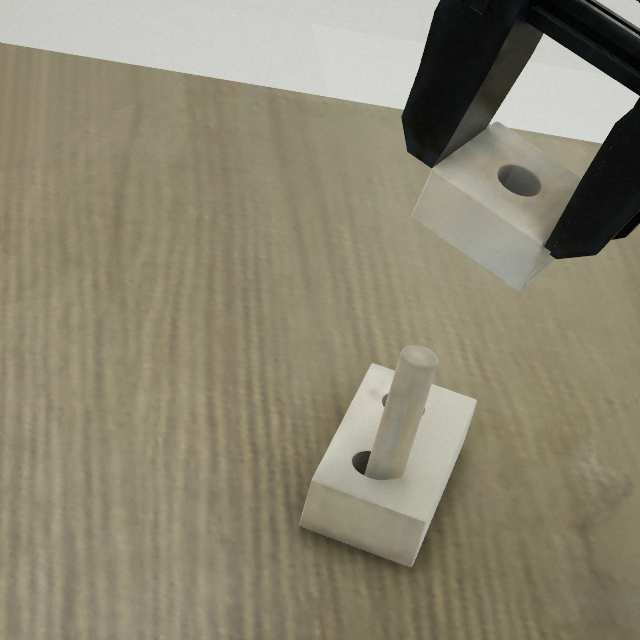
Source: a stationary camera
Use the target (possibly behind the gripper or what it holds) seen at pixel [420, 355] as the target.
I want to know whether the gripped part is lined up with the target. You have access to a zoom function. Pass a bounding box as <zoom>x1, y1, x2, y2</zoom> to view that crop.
<zoom>300, 60, 640, 400</zoom>
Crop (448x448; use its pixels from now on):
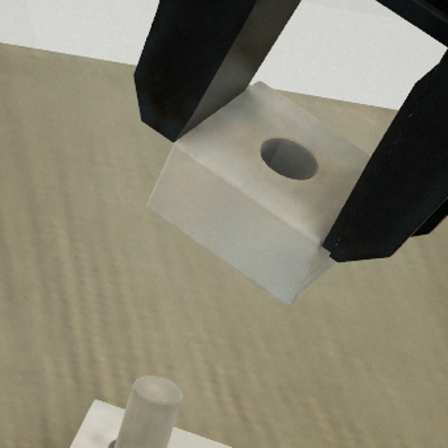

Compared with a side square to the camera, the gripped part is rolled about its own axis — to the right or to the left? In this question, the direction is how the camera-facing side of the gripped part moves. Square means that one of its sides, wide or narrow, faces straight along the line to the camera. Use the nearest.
Left

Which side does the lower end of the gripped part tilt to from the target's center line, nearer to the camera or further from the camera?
Further

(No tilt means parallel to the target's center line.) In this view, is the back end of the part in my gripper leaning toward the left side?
No

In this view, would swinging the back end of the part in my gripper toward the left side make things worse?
No

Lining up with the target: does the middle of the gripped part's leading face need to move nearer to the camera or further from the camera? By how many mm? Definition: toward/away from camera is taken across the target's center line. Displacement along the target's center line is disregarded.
Nearer, 2.7 mm

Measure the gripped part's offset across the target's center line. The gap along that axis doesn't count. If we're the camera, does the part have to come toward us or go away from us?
toward us
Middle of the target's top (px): (158, 388)
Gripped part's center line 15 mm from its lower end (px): (288, 157)
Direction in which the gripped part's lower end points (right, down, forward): [-0.30, 0.69, 0.66]

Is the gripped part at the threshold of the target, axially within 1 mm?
No
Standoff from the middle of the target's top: 36.1 mm
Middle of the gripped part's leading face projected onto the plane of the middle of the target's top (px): (202, 394)
